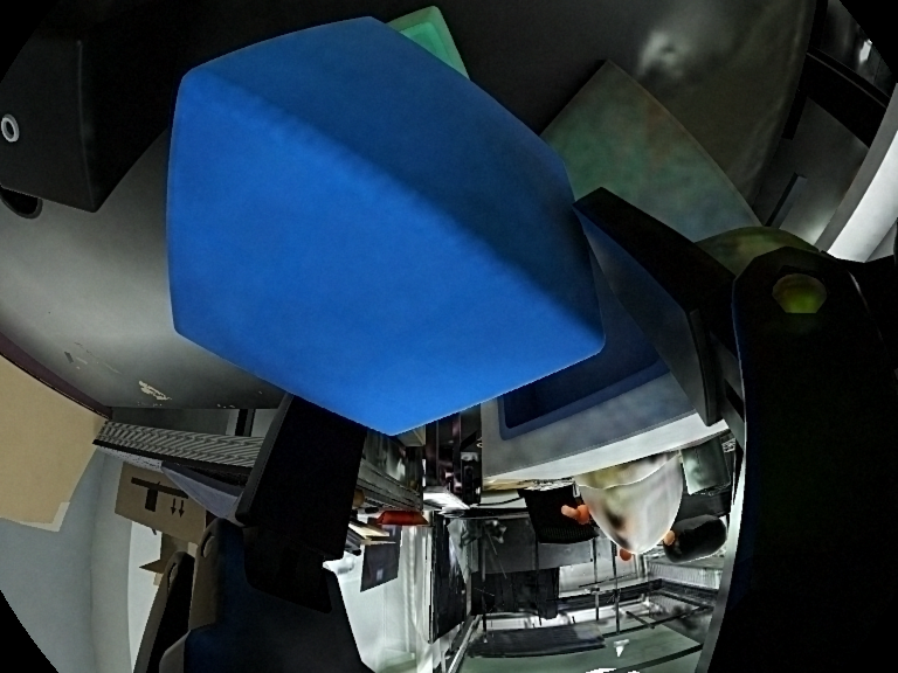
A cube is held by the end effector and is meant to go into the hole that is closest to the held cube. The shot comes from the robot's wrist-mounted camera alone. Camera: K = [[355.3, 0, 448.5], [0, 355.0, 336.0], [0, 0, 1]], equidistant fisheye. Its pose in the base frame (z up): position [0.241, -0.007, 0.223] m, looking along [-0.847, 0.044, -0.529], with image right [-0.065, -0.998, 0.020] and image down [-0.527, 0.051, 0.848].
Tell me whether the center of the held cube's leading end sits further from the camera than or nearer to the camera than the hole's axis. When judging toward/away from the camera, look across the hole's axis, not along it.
nearer

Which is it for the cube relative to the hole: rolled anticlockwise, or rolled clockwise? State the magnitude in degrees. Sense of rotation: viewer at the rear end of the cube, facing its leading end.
clockwise, 0.2°

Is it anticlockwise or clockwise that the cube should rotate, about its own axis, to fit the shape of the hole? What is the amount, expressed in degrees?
anticlockwise, 0.2°

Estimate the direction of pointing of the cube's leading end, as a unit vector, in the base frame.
[-0.64, -0.75, 0.17]

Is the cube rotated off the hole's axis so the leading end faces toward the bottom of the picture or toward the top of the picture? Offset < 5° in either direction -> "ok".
down

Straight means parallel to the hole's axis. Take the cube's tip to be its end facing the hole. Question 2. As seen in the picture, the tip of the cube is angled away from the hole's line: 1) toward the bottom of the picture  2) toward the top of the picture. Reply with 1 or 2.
1

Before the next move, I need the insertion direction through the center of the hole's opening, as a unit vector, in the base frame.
[-0.54, -0.84, 0.00]
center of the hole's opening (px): (555, 316)
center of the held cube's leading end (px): (482, 299)
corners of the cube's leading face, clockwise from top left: (431, 278), (571, 159), (611, 354), (391, 439)
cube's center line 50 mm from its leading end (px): (281, 176)
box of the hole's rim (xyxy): [493, 195, 662, 431]
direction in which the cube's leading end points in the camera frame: [0.79, 0.44, 0.42]
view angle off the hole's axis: 49.9°
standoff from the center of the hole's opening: 38.0 mm
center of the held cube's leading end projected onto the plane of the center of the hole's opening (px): (593, 339)
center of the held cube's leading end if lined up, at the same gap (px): (453, 279)
